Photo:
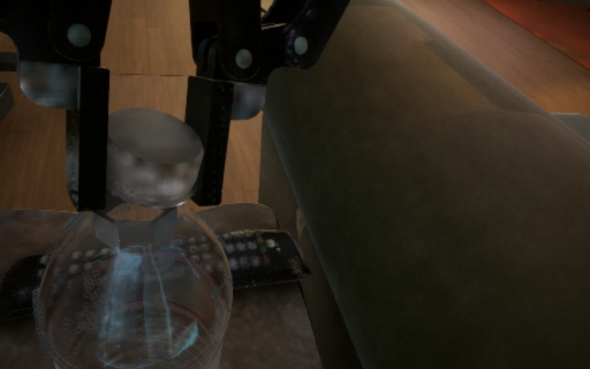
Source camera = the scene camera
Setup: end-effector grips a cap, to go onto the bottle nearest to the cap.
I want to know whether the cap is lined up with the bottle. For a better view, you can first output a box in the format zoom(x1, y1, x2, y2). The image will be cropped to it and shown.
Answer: zoom(20, 100, 230, 310)
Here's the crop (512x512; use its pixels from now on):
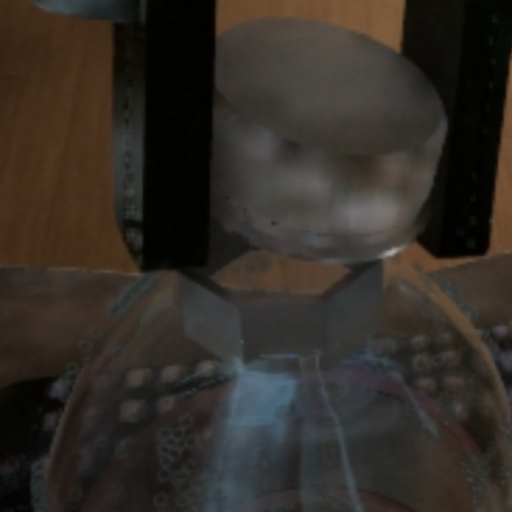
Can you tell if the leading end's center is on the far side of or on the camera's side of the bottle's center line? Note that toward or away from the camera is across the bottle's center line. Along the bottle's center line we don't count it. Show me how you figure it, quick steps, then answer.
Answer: Leading end at (309, 179), bottle at (280, 237)
Gap along the axis ≈ 5.8 mm
Pushed straight on, it lands at (310, 215)
Its miss has a component of 20.4 px away from the camera
Scale that way ≈ 5.37 px/mm
Offset = 20.4 / 5.37 = 3.8 mm
Answer: Far side
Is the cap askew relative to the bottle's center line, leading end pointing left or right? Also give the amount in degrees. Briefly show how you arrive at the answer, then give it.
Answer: Leading end at (309, 179)
10 mm back along its center line: (329, 113)
If it were straight, that would be at (306, 111)
The difference has a component of 22.6 px right
At about 8.98 px/mm, that's 22.6 / 8.98 = 2.5 mm
Its upper end leans asin(2.5 / 10) = 14° that way, so its leading end points left
Answer: Left, 14°
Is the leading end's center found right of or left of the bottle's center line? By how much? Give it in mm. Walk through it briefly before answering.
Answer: Leading end at (309, 179), bottle at (280, 237)
Gap along the axis ≈ 5.8 mm
Pushed straight on, it lands at (310, 215)
Its miss has a component of 31.0 px right
Scale that way ≈ 8.56 px/mm
Offset = 31.0 / 8.56 = 3.6 mm
Answer: Right, 3.6 mm
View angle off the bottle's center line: 48°
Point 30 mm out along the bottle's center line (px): (266, 22)
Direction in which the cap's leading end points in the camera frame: [-0.40, 0.75, 0.53]
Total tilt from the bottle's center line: 15°
